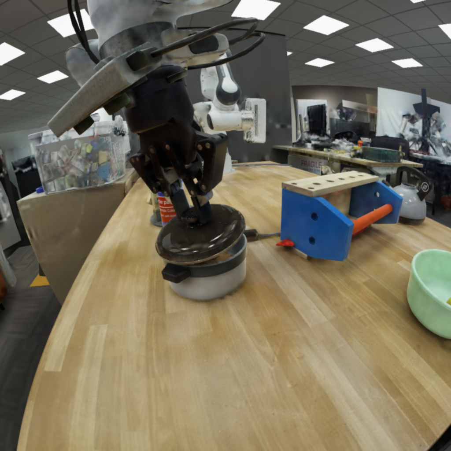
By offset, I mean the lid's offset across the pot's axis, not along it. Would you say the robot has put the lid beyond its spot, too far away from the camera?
No

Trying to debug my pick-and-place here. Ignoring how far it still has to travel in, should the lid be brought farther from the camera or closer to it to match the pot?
Farther

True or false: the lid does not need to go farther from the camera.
False

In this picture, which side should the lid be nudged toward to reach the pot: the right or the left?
It should be nudged toward the right.

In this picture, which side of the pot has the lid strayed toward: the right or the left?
It has strayed toward the left.

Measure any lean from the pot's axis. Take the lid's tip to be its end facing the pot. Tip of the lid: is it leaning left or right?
Right.

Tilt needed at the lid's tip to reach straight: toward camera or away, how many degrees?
Toward, 7°

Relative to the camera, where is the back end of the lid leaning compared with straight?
Toward the camera

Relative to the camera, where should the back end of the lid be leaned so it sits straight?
Away from the camera
